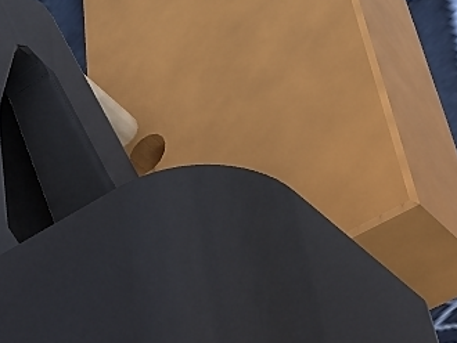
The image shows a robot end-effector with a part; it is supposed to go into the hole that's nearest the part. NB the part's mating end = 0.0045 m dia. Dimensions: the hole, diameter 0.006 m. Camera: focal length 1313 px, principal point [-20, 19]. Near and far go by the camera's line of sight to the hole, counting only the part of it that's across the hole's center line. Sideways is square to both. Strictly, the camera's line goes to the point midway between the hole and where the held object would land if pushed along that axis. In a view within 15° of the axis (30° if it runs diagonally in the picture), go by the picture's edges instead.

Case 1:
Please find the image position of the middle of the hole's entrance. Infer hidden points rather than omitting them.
[146, 154]

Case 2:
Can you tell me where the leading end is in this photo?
[127, 135]

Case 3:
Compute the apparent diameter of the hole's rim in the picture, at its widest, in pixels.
47

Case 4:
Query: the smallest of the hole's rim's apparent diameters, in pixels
28

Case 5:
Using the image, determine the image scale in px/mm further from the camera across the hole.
4.9

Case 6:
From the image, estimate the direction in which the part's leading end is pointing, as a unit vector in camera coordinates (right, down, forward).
[0.69, 0.59, 0.42]

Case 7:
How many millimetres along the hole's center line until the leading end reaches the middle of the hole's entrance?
4.0 mm

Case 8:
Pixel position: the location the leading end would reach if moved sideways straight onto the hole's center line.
[125, 137]

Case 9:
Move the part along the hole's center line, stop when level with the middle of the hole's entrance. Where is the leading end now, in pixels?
[147, 152]

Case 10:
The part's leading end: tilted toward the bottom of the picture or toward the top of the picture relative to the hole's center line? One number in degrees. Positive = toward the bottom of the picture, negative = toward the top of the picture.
1

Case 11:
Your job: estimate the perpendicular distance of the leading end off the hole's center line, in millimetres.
0.3
